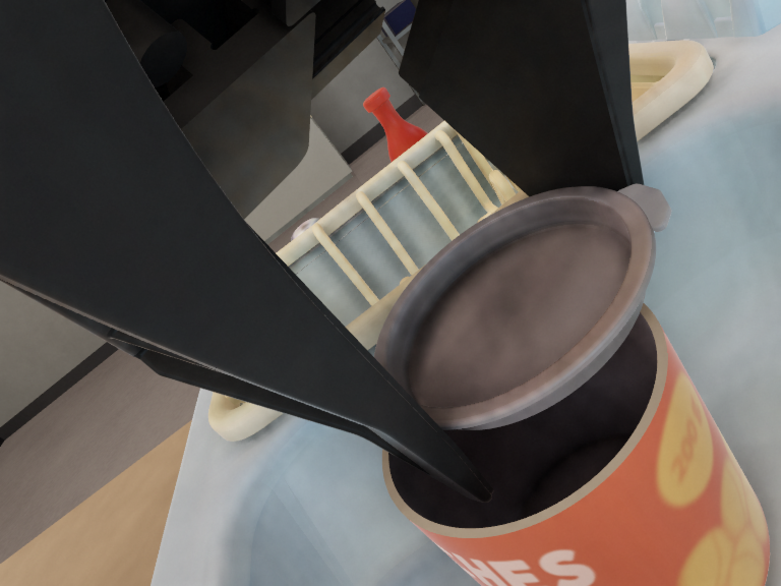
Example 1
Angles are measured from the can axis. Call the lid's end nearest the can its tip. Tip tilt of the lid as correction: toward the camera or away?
As correction, the tip should be tilted 3° toward the camera.
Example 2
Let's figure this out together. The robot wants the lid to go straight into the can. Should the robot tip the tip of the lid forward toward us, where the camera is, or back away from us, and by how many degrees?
Forward toward us, 3 degrees.
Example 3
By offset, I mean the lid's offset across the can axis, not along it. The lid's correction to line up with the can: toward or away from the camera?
Toward
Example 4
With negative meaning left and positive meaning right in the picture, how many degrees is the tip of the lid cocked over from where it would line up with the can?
2°
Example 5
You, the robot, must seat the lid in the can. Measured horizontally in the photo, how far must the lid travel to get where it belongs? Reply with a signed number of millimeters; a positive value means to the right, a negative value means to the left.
-10 mm
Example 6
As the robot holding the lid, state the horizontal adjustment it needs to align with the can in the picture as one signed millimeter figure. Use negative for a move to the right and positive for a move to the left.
+10 mm
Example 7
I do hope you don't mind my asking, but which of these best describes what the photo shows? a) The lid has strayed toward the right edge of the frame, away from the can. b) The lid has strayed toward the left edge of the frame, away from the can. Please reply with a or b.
a
